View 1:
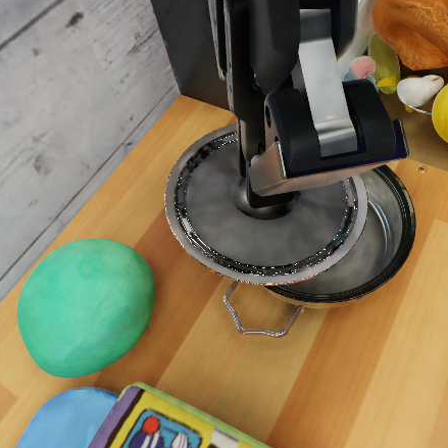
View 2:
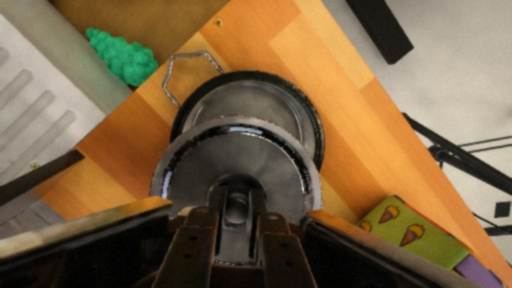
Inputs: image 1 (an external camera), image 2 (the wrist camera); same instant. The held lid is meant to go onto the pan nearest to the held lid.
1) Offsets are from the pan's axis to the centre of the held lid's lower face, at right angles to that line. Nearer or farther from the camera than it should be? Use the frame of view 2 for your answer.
farther
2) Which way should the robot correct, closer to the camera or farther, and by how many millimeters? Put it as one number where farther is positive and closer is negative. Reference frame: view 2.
-25 mm
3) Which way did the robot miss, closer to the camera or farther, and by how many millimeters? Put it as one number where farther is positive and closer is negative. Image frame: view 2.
+25 mm
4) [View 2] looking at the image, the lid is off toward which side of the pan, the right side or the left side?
the left side
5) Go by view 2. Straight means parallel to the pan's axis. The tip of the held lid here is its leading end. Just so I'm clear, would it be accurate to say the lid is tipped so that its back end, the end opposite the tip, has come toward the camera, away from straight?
Yes
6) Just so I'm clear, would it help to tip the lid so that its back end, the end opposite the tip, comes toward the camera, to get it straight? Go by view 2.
No
